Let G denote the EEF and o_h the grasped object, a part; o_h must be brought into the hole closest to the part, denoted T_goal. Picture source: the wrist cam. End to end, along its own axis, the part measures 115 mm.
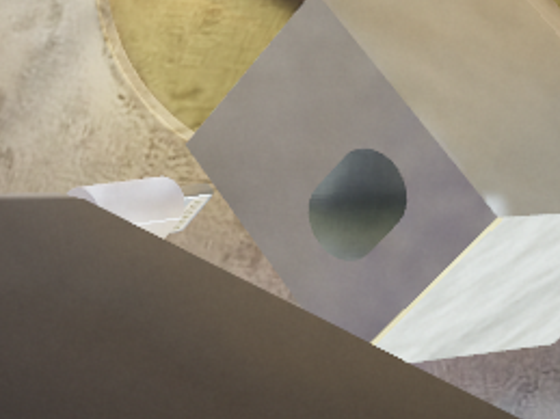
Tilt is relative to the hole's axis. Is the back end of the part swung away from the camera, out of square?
No
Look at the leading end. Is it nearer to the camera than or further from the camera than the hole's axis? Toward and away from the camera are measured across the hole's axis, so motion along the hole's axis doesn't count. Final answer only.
Further
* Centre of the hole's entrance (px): (356, 204)
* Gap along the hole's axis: 21.6 mm
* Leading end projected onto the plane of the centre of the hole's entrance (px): (329, 200)
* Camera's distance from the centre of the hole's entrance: 22.5 cm
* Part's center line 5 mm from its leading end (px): (166, 211)
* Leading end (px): (196, 207)
